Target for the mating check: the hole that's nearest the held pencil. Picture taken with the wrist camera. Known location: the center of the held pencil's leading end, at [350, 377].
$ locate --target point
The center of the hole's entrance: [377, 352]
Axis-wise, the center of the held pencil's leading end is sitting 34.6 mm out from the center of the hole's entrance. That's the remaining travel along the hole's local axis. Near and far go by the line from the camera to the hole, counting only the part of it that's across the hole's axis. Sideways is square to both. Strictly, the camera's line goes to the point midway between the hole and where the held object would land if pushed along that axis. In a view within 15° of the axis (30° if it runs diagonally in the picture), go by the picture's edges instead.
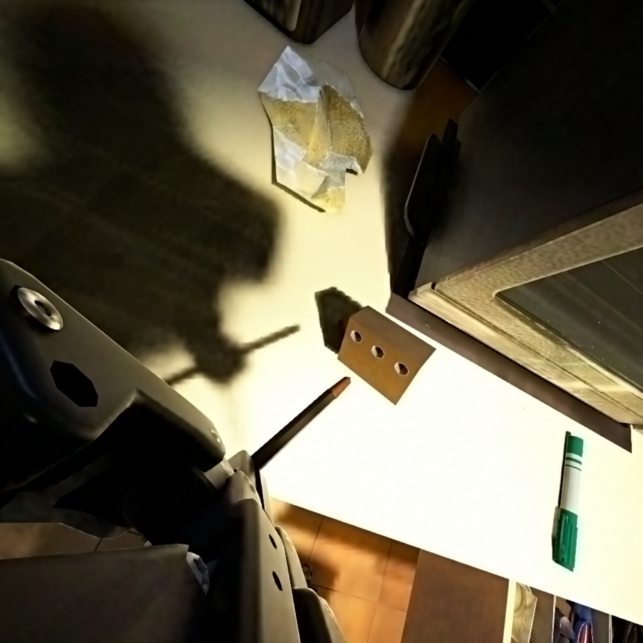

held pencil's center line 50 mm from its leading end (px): [287, 434]
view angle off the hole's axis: 46 degrees
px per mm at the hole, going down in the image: 1.5
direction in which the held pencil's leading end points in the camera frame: [0.68, -0.42, 0.60]
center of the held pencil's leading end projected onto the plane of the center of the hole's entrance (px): [380, 349]

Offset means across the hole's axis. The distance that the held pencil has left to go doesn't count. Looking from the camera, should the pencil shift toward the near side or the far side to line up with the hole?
Far side

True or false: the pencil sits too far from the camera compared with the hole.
False
